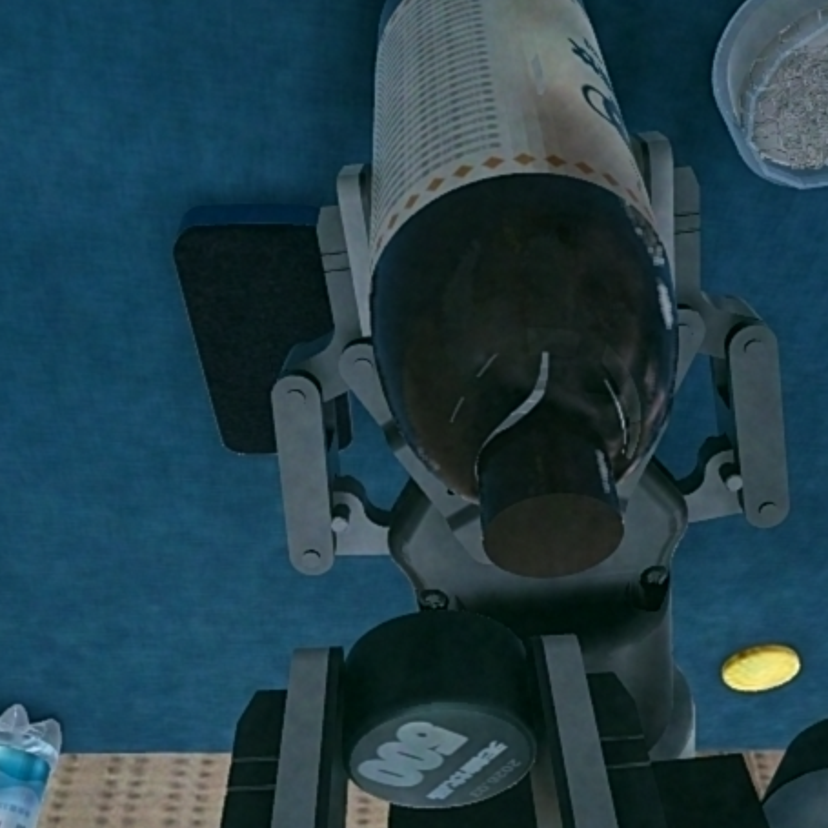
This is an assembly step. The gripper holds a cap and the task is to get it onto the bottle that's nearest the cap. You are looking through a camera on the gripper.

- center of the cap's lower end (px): (436, 667)
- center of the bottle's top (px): (553, 538)
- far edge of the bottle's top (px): (553, 579)
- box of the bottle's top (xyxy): [482, 493, 624, 579]
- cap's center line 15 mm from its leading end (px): (440, 756)
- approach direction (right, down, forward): [-0.07, -0.73, 0.68]
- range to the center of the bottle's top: 15.5 cm
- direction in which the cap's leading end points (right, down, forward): [-0.08, -0.64, 0.76]
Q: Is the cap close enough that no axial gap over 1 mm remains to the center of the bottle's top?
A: no
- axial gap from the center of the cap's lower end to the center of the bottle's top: 21.5 mm
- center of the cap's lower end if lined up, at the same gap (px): (569, 652)
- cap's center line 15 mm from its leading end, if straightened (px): (439, 762)
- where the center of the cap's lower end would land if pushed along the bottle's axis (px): (432, 553)
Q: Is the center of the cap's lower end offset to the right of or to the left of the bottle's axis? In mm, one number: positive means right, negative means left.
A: -20.5
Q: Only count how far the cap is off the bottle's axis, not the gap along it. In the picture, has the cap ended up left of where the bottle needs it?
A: Yes
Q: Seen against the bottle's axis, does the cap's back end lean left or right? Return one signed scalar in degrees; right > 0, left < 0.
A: 1
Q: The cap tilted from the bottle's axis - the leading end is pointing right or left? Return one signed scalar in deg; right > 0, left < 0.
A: -1
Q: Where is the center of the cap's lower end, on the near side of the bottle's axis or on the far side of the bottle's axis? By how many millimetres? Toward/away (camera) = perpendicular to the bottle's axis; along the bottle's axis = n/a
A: far side, 1.1 mm
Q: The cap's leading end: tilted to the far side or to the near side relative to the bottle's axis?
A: far side
